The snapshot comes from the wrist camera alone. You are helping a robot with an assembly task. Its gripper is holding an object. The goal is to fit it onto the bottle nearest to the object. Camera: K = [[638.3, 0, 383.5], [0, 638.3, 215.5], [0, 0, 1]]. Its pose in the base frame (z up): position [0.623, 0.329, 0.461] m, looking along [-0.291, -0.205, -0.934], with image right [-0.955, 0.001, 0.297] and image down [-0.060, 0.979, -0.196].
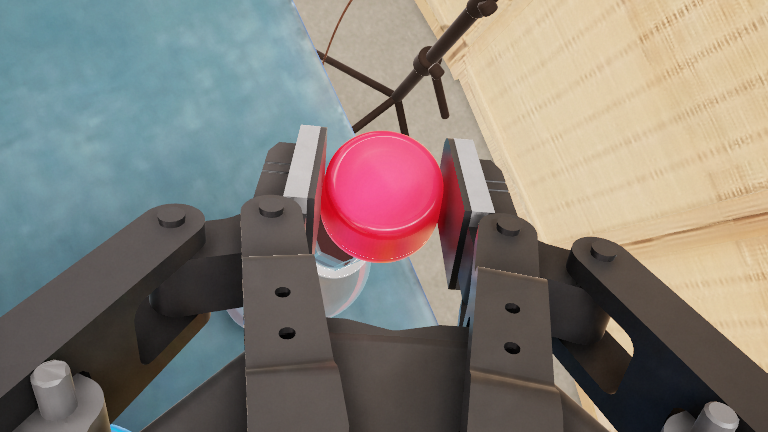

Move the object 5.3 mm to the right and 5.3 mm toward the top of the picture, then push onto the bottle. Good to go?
No. Tilt the object's tail end 12° to the right and 10° toward the bottom of the picture, pivoting on its leading end. Then make that move, and push it straight on.
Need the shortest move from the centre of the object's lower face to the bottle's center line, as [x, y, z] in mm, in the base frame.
[-5.3, -5.3, 0.0]
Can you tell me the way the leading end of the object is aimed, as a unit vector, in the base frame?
[-0.20, 0.17, -0.96]
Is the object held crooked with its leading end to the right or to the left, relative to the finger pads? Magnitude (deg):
0°
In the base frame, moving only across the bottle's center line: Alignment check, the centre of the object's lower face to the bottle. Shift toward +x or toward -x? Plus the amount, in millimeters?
5.3 mm -x
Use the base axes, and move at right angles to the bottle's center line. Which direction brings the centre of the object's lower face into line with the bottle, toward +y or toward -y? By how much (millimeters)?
5.3 mm -y
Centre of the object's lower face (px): (379, 207)
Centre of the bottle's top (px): (343, 229)
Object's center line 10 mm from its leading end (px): (382, 192)
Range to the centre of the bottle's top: 23.3 cm
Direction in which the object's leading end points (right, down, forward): [-0.09, 0.37, 0.92]
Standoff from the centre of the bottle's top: 62.0 mm
